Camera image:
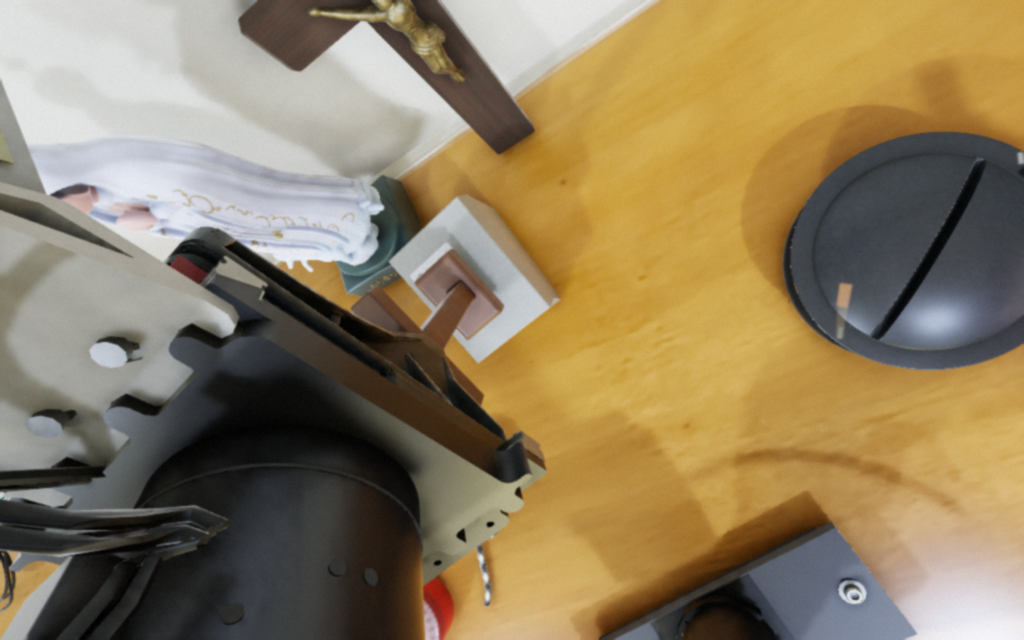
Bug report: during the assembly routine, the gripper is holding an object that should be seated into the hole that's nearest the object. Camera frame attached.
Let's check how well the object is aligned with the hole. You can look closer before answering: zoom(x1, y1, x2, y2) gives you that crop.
zoom(350, 200, 560, 410)
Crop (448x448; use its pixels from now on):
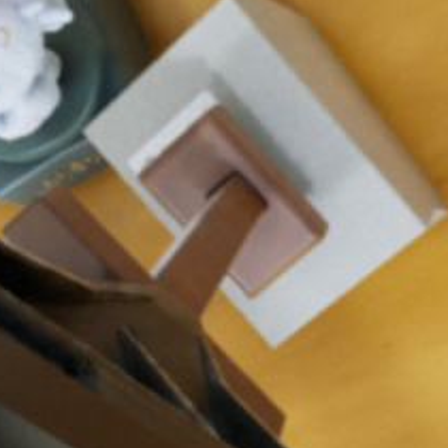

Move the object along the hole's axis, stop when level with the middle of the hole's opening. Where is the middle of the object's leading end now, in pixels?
[259, 179]

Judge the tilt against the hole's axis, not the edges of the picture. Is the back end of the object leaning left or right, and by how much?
Right, 5°

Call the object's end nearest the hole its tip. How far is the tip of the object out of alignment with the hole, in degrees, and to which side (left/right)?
5 degrees, left

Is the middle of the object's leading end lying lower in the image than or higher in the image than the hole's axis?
Higher

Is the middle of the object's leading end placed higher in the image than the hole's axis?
Yes

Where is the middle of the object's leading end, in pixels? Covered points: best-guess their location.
[238, 197]

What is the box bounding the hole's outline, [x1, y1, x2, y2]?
[138, 102, 314, 285]

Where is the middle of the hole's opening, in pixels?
[226, 196]

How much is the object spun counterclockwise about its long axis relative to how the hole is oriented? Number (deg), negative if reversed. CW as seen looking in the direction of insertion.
+1

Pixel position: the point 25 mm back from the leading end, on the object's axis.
[222, 217]

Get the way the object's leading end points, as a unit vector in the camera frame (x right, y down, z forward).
[0.09, -0.29, 0.95]
